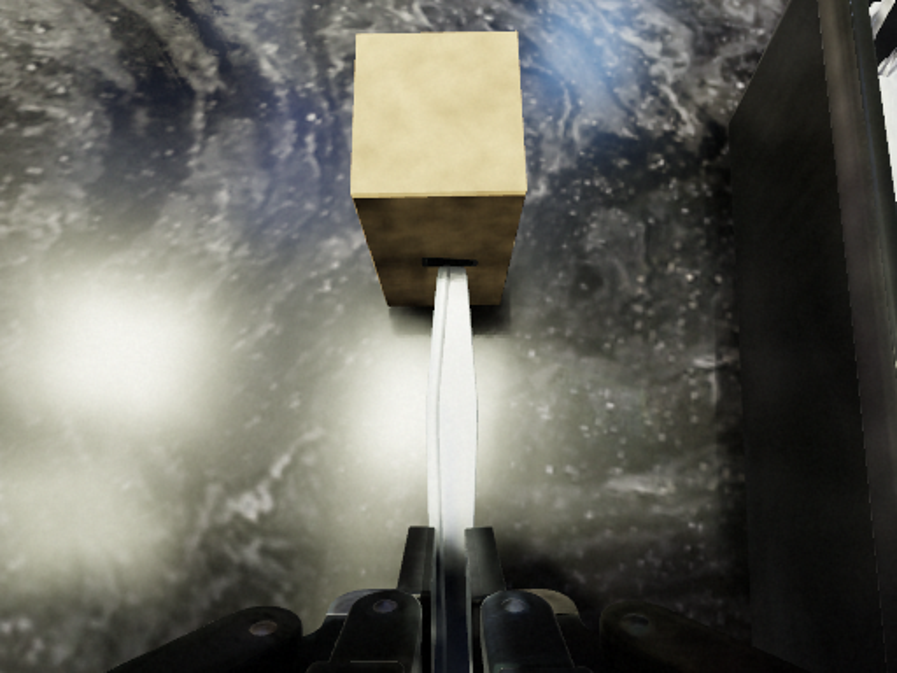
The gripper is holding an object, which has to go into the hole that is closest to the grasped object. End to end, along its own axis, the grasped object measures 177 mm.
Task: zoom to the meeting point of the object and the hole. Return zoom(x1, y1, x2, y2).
zoom(330, 250, 540, 460)
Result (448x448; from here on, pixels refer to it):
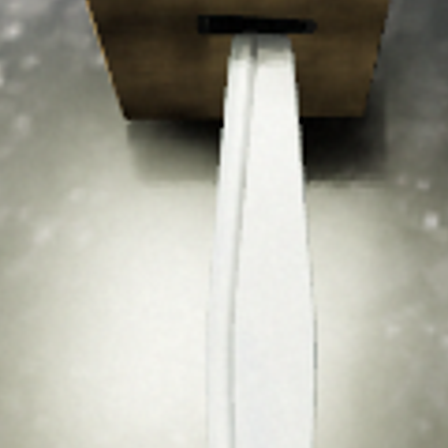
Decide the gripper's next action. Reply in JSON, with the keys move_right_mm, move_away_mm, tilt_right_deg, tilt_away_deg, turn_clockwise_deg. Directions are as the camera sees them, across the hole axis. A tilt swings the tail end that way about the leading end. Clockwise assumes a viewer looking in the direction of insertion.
{"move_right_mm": -0.6, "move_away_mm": -0.8, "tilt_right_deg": 1, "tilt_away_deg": -9, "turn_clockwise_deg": 0}
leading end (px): (261, 33)
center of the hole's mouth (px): (256, 24)
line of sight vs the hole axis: 66.0 deg
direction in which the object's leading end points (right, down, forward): [0.01, -0.99, 0.13]
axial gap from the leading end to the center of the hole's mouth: 0.08 cm
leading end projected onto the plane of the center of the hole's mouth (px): (261, 27)
